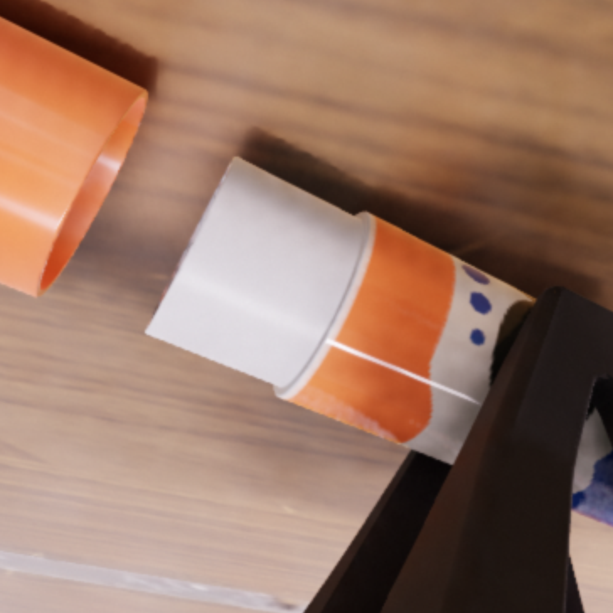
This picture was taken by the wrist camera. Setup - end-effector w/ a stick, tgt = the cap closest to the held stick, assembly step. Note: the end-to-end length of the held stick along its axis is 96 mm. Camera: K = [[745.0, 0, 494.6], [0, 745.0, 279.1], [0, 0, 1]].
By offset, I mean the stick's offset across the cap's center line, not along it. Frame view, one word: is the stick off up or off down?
down
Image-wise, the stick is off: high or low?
Low
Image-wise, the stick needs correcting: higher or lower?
Higher
